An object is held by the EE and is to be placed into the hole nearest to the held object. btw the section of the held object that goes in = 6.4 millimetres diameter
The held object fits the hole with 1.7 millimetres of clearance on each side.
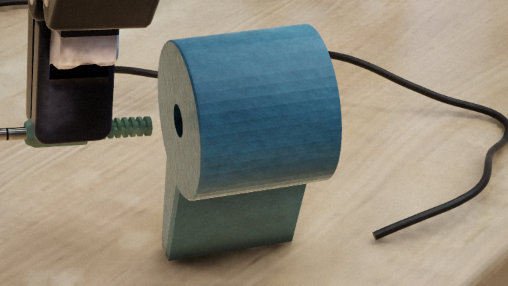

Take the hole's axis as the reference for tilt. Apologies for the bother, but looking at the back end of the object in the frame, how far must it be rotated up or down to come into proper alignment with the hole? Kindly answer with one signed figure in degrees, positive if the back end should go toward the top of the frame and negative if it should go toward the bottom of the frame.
-4°
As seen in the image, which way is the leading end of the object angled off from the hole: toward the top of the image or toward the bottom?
bottom
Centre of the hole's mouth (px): (178, 120)
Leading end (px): (150, 125)
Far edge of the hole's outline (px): (174, 121)
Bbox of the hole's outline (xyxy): [173, 103, 182, 137]
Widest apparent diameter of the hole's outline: 34 px
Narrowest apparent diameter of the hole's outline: 8 px
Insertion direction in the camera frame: [0.95, -0.13, 0.28]
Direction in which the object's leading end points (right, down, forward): [0.94, -0.06, 0.33]
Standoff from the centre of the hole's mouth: 8.6 mm
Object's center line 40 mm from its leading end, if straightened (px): (12, 144)
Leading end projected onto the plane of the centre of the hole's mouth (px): (178, 122)
